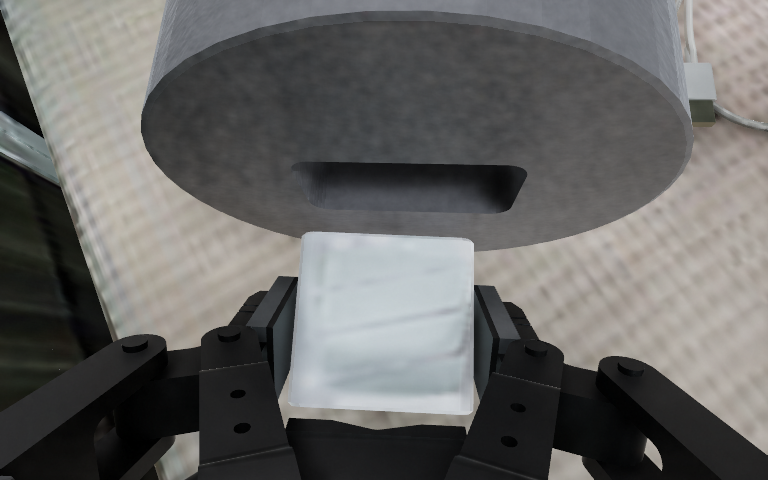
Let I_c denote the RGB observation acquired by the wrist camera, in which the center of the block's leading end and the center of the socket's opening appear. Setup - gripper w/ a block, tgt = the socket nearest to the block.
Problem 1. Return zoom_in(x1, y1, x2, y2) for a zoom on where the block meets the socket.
zoom_in(230, 50, 660, 480)
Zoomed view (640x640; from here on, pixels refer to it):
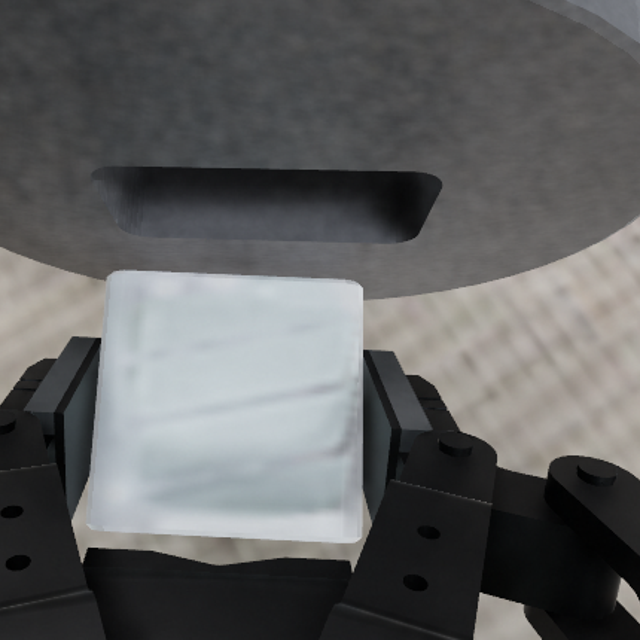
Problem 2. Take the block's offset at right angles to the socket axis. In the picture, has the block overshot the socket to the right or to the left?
It has overshot to the left.
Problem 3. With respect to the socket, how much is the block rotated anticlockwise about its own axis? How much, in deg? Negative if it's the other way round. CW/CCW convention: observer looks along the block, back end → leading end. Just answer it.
-4
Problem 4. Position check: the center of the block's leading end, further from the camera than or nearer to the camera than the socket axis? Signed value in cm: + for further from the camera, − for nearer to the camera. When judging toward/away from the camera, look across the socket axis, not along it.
3.08
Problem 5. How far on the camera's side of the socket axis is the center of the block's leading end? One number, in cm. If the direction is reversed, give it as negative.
-3.08
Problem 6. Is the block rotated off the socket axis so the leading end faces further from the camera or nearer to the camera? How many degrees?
Nearer, 3°
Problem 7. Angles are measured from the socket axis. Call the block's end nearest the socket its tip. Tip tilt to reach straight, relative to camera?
3° away from the camera.
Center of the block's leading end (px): [234, 288]
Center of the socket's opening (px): [264, 208]
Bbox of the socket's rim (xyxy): [81, 165, 450, 244]
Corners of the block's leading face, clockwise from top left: [103, 267], [367, 278], [346, 306], [123, 296]
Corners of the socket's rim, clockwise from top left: [81, 165], [450, 172], [413, 244], [124, 236]
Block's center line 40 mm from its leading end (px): [226, 480]
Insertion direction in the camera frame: [0.05, -0.96, 0.28]
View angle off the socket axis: 68°
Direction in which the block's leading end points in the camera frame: [0.05, -0.97, 0.23]
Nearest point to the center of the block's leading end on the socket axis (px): [263, 240]
